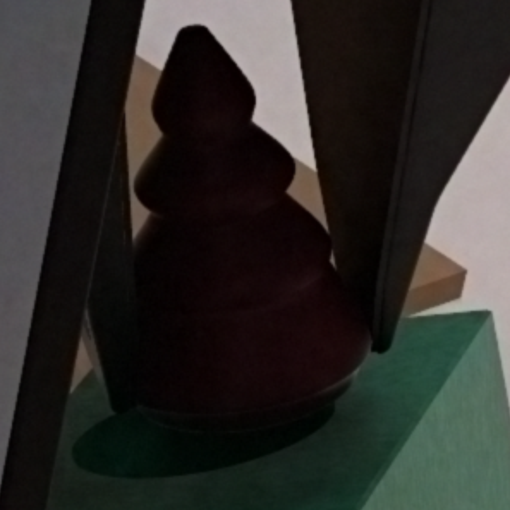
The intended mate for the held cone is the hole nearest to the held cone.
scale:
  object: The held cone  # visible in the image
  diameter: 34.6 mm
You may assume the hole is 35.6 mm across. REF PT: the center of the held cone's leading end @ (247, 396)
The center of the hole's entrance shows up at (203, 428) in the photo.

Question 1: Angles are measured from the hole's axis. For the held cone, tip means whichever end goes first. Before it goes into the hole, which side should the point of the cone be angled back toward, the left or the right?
It should be angled back toward the right.
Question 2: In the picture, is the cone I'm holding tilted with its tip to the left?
Yes
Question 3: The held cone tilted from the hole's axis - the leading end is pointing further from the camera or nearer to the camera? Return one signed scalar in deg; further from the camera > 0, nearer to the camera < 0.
4.1
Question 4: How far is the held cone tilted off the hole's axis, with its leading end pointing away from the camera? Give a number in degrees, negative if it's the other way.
4.1
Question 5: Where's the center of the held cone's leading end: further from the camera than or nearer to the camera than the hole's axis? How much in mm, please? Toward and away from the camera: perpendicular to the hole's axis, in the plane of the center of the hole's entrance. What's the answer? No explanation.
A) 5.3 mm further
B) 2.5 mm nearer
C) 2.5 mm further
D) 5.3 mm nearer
B
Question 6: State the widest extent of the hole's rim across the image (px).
269
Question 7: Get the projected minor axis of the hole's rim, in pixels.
83
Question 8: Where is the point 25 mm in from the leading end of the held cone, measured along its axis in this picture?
(220, 219)
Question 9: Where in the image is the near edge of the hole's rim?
(211, 470)
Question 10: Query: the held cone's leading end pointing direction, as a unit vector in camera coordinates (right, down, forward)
[0.13, 0.92, 0.36]
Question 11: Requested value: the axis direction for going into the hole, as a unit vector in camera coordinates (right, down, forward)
[0.18, 0.94, 0.29]
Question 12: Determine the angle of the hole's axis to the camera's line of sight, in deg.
71.9
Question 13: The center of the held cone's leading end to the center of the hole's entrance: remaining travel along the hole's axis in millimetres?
4.0 mm
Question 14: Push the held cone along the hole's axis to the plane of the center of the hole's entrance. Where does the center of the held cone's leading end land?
(252, 424)
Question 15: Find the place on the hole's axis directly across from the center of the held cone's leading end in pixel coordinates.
(197, 400)
